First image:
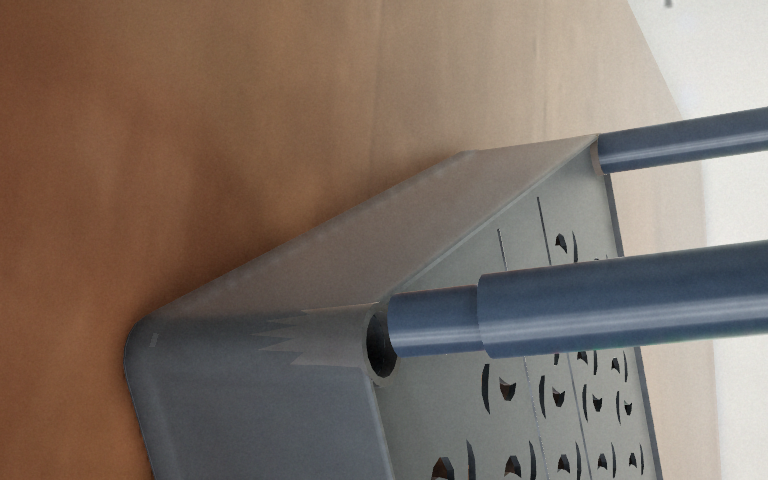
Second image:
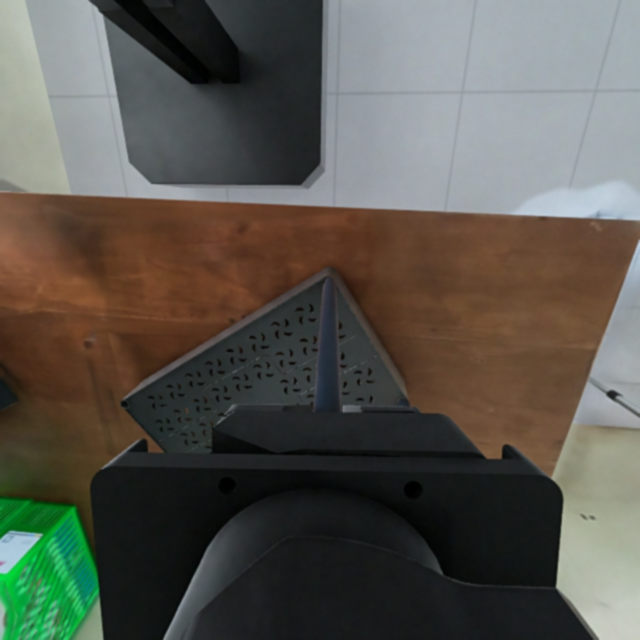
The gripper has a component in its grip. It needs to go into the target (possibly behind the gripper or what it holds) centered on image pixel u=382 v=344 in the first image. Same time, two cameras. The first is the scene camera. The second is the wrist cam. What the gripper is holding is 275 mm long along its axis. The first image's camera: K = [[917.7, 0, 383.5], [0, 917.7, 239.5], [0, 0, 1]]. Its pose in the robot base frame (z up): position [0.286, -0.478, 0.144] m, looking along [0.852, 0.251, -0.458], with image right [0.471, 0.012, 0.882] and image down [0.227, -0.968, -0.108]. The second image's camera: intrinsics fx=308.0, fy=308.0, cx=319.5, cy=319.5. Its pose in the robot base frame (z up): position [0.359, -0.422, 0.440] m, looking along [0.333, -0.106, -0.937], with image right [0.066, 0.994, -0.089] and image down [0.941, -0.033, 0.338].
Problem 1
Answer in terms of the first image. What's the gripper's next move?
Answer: Swing the component's back end 6° closer to the camera, pivoting on its leading end. Shift the component 3 mm down in the image and 1 mm farther from the camera. Then guide it straight in.
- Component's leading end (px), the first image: (399, 325)
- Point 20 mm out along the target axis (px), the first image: (476, 338)
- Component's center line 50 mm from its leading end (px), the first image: (666, 297)
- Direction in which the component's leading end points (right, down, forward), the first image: [-0.92, 0.13, 0.36]
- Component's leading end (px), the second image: (329, 282)
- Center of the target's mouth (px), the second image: (327, 282)
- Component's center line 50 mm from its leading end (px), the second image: (329, 296)
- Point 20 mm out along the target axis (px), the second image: (326, 286)
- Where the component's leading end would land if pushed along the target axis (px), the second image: (329, 281)
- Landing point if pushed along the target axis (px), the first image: (378, 327)
